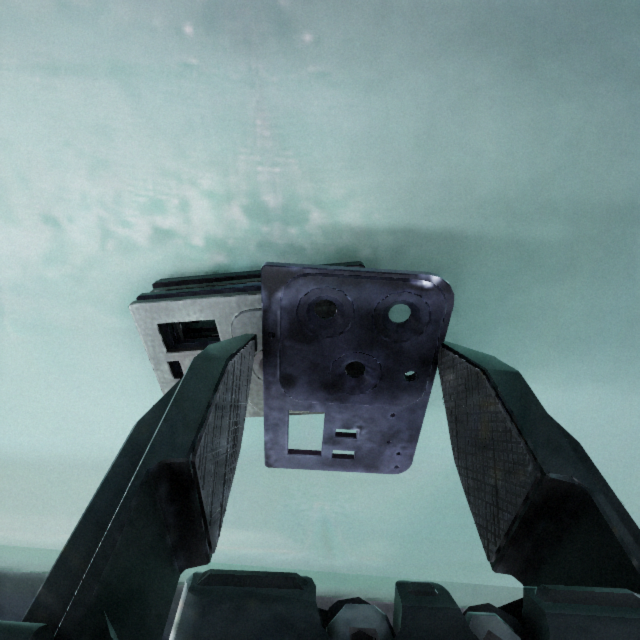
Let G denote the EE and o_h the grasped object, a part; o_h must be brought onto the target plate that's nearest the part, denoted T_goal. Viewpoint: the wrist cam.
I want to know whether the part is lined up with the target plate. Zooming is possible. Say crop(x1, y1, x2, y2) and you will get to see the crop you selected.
crop(170, 160, 560, 550)
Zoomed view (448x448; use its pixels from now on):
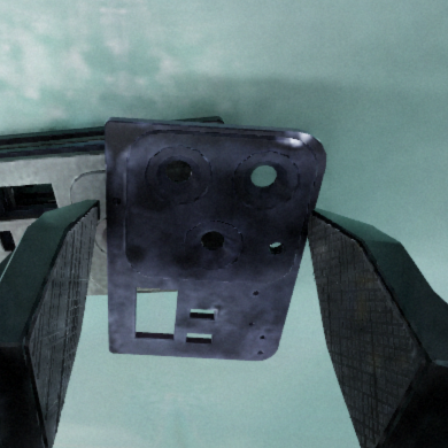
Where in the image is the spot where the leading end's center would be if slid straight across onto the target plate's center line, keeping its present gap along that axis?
[146, 263]
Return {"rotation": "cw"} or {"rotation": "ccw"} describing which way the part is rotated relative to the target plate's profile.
{"rotation": "cw"}
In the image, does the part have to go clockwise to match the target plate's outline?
No.
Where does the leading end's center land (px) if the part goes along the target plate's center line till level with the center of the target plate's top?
[202, 229]
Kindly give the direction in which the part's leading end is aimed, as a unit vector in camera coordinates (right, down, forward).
[0.02, -0.49, 0.87]
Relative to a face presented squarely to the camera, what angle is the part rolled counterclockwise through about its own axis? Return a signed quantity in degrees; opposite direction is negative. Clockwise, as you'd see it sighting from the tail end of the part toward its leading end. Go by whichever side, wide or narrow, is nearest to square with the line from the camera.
-8.6
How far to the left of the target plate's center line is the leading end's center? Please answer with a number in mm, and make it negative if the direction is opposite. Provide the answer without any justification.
-15.0
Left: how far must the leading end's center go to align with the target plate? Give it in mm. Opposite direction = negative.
15.0
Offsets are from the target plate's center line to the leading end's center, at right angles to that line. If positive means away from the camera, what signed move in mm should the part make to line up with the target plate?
+3.9 mm
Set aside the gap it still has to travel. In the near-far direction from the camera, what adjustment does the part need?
Move it farther from the camera.
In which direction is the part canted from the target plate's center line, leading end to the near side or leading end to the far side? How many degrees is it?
near side, 0.2°
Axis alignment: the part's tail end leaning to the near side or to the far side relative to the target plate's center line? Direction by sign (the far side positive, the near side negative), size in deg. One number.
0.2
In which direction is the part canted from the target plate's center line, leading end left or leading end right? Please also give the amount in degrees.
left, 1.7°
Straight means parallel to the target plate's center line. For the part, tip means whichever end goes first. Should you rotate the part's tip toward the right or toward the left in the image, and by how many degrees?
Toward the right, 1.7°
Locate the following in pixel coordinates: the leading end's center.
[203, 255]
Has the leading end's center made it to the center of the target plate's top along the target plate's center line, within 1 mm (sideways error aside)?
no
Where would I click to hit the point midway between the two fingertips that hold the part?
[210, 197]
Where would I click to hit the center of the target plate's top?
[150, 237]
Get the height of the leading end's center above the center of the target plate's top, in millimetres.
12.0 mm
